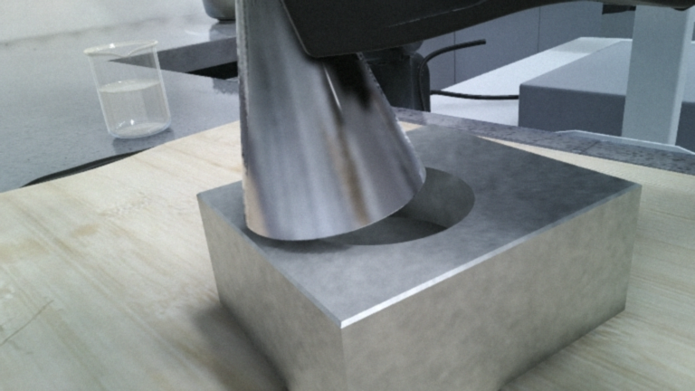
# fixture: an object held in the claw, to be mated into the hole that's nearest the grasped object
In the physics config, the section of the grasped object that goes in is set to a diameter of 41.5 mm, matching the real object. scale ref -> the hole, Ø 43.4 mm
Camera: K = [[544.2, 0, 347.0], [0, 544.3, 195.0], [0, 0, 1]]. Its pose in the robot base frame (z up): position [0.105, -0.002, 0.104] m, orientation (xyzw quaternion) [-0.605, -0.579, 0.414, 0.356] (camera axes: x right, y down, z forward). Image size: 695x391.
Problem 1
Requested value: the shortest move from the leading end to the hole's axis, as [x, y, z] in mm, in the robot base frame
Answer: [-2.4, 9.7, 0.0]
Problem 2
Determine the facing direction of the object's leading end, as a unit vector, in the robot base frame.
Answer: [-0.03, 0.15, -0.99]
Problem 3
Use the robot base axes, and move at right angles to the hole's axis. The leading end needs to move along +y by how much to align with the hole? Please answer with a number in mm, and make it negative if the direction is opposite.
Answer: 9.7
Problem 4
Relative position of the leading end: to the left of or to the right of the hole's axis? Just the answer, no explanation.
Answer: Left
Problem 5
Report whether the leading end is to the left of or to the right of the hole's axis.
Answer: Left
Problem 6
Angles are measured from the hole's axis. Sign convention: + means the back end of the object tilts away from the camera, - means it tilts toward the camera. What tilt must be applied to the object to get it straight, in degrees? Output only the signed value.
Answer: +2
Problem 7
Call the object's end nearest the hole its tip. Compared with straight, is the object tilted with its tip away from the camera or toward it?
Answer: It's tilted with its tip away from the camera.
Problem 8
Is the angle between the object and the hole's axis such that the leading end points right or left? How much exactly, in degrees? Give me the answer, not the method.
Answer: Right, 8°
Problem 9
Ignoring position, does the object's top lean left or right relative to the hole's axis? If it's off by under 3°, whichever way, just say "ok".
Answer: Left
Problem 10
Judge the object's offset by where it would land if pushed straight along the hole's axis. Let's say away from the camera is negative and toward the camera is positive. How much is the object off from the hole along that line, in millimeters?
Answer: +2.0 mm
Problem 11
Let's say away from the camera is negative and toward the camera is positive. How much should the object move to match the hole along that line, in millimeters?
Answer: -2.0 mm
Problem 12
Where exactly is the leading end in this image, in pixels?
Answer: [333, 190]
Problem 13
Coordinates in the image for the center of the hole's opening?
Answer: [377, 198]
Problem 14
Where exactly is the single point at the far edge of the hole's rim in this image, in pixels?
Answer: [371, 165]
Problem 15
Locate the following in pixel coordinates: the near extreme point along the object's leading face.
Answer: [334, 236]
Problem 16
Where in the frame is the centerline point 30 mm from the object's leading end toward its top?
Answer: [297, 58]
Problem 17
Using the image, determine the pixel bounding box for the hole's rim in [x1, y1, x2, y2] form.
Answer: [283, 164, 474, 245]
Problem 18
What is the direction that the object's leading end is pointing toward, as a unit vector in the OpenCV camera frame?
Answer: [0.23, 0.88, 0.42]
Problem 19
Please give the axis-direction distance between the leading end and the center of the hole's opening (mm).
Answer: 3.9 mm
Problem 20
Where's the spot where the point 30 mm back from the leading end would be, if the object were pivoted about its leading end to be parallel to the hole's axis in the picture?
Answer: [319, 53]
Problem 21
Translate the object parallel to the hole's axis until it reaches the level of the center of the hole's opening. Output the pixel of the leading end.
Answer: [335, 206]
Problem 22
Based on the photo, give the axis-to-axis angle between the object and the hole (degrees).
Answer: 9°
